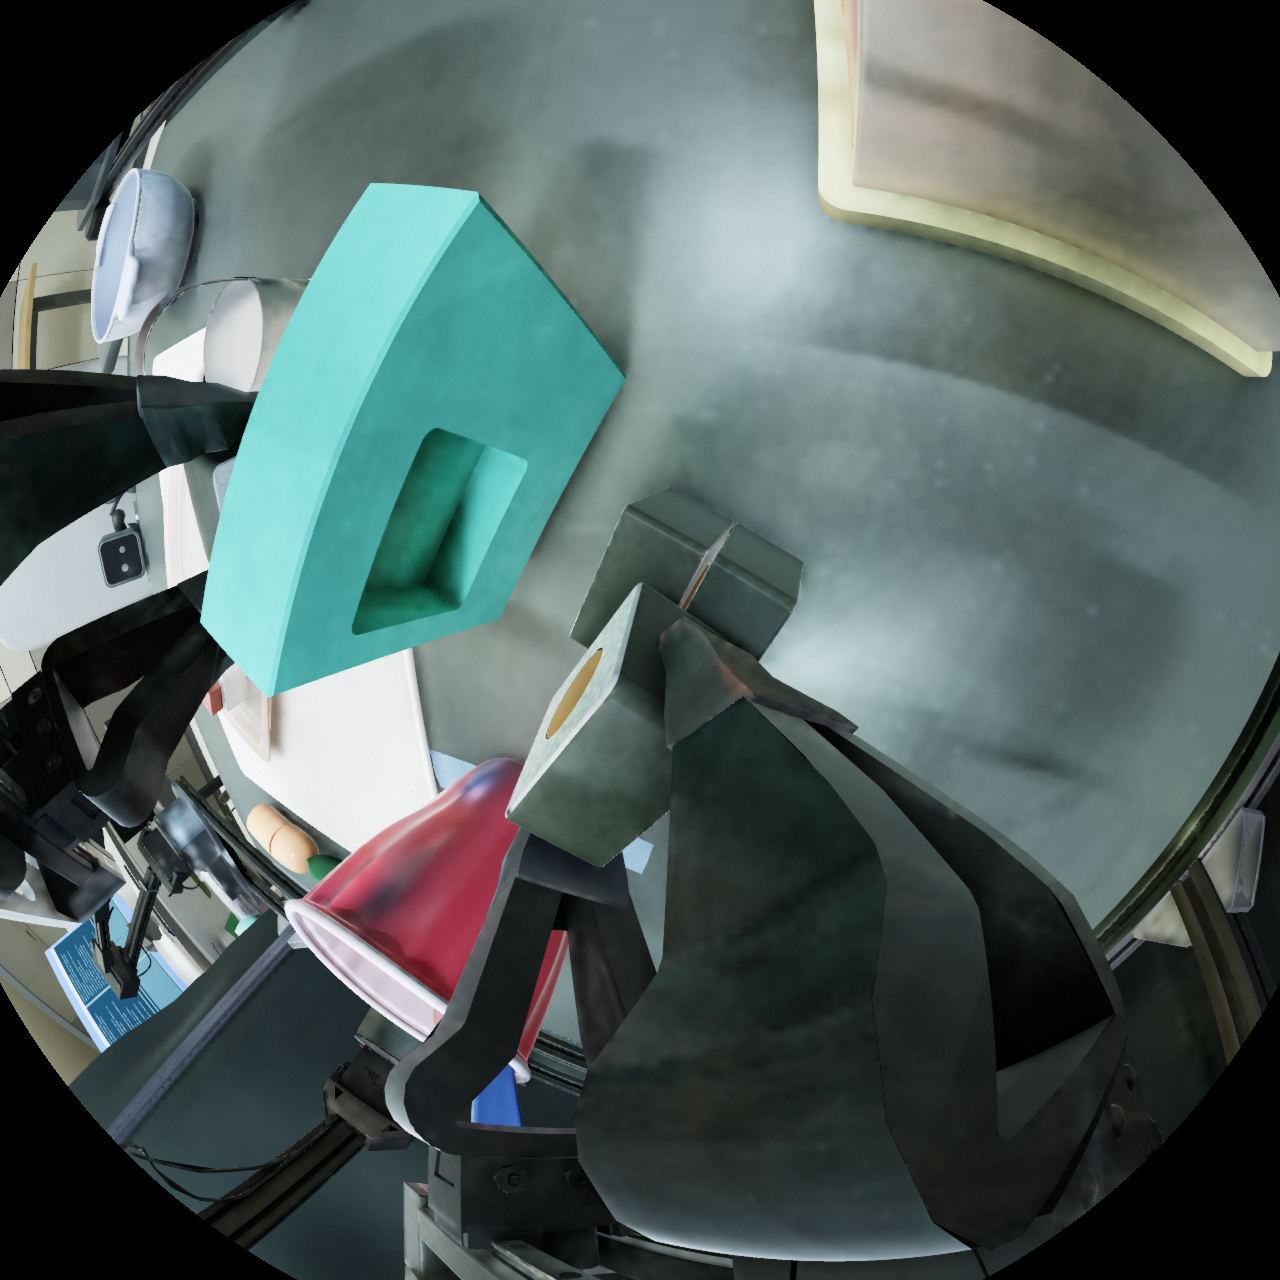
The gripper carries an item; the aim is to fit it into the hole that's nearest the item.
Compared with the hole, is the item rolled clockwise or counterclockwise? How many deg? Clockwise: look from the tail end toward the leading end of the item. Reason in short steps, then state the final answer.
Across its leading end, its midline runs from (526, 749) to (626, 614)
Matched to the hole, that would run from (521, 761) to (628, 607)
So it's rolled about 12° counterclockwise
Answer: 12° counterclockwise
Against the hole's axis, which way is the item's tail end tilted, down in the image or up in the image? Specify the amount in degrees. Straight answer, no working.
1° down
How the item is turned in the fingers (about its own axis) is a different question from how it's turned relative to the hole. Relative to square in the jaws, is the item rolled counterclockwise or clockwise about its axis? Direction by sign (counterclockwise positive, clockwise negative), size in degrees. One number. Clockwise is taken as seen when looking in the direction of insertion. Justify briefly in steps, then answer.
Across its leading end, its midline runs from (526, 749) to (626, 614)
Square in the fingers, that would run from (527, 748) to (626, 615)
So it's rolled about 1° clockwise
Answer: -1
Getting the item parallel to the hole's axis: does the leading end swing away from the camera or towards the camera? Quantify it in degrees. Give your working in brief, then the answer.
If it were straight, the item would be seen about 82° from end-on
It's seen about 96° from end-on
Its tail end leans 96 - 82 = 14° away from the camera, so its leading end points towards the camera
Answer: 14° away
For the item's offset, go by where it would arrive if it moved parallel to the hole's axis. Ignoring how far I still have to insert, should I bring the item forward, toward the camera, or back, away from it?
I should bring it back.
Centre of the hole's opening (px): (446, 536)
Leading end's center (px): (570, 690)
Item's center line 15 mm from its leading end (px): (639, 733)
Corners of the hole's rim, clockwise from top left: (429, 425), (531, 460), (461, 608), (347, 637)
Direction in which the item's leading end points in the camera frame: [-0.82, -0.55, -0.16]
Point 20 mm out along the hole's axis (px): (525, 585)
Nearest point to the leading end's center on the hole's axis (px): (605, 634)
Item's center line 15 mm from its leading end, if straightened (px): (642, 735)
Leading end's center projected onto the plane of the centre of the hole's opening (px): (412, 585)
